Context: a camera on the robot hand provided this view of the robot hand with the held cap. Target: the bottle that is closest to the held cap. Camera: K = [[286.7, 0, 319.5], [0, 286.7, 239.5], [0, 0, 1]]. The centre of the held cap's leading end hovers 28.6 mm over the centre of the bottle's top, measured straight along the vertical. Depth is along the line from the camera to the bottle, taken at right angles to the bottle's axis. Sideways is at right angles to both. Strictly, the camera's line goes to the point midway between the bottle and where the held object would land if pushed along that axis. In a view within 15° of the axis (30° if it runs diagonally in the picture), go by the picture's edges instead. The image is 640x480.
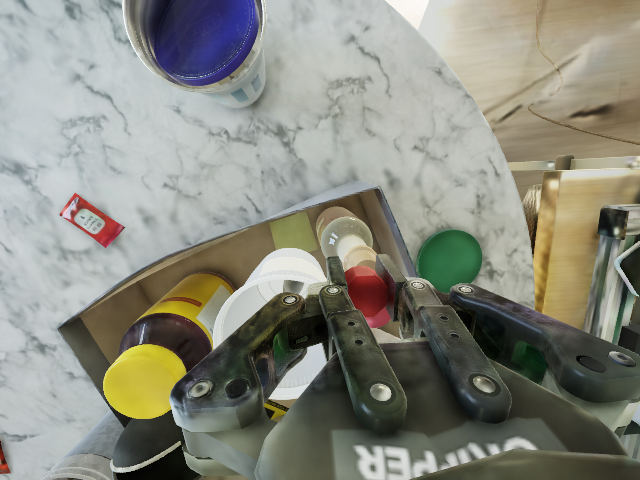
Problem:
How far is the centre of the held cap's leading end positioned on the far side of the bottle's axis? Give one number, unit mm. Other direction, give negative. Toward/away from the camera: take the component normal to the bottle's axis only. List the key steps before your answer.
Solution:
Leading end at (359, 285), bottle at (367, 272)
Gap along the axis ≈ 28.6 mm
Pushed straight on, it lands at (350, 269)
Its miss has a component of 10.8 px closer to the camera
Scale that way ≈ 1.43 px/mm
Offset = 10.8 / 1.43 = 7.6 mm
Answer: -7.6
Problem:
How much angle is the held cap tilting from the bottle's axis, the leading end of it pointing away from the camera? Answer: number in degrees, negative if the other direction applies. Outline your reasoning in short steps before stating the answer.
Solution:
If it were straight, the held cap would be seen about 25° from end-on
It's seen about 25° from end-on
Its tail end leans 25 - 25 = 0°
Answer: 0
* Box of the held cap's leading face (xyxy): [338, 265, 380, 305]
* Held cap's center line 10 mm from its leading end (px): (363, 293)
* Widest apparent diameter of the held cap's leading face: 42 px
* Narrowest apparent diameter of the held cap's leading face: 39 px
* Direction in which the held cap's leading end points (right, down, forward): [-0.06, -0.23, 0.97]
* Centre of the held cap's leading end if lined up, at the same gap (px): (378, 289)
